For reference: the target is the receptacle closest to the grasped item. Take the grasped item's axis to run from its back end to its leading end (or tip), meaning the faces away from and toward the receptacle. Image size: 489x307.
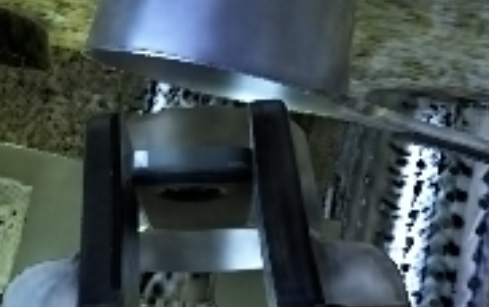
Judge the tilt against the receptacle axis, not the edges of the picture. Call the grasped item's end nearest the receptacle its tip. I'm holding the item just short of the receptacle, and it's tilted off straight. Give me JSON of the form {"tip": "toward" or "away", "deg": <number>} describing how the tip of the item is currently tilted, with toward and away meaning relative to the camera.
{"tip": "away", "deg": 18}
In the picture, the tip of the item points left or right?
left
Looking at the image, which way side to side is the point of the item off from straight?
Left
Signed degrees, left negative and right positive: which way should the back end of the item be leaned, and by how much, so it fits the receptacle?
-14°
